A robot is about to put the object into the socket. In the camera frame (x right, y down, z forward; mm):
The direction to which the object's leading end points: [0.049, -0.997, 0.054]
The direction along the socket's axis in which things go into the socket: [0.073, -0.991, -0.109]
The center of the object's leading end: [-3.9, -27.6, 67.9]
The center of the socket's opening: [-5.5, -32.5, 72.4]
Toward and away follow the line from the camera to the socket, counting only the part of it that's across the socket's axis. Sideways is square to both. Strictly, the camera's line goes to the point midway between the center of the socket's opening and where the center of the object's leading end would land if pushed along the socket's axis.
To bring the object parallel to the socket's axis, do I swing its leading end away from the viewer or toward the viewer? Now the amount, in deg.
9° toward
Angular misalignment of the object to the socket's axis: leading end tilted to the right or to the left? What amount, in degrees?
0°
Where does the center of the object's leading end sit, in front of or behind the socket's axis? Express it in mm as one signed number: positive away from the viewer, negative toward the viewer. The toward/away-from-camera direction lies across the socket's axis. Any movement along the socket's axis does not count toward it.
-5.2
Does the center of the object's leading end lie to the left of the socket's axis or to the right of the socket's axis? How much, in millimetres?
1.4 mm right
